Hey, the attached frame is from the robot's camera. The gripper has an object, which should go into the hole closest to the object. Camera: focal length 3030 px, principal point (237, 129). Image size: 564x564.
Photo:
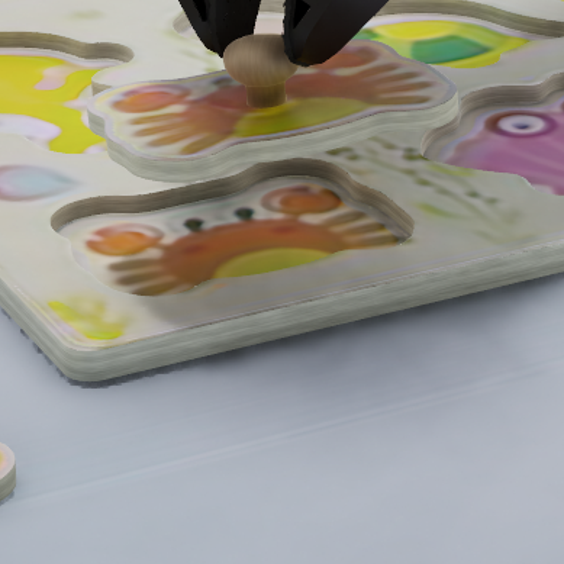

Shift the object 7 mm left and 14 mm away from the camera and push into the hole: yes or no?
No. Tilt the object's upper end 4.0° right and 3.1° toward the camera, pivoting on its leading end. Roll it 3.0° counterclockwise, as seen from its upper end. Then make that move, and push it straight in.

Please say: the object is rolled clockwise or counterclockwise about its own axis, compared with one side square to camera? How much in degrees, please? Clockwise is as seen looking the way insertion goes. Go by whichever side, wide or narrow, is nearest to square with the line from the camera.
counterclockwise, 18.7°

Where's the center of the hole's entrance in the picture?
(229, 223)

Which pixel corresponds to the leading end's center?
(269, 117)

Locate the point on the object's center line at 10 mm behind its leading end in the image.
(263, 61)

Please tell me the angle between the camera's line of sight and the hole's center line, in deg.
65.6°

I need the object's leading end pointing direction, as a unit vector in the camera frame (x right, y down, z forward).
[0.10, 0.94, 0.33]

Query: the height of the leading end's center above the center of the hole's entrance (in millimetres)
26 mm

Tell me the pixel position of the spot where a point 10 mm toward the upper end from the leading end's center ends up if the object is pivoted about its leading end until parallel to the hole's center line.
(268, 62)

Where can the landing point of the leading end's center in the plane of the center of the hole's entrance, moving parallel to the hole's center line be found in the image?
(273, 254)
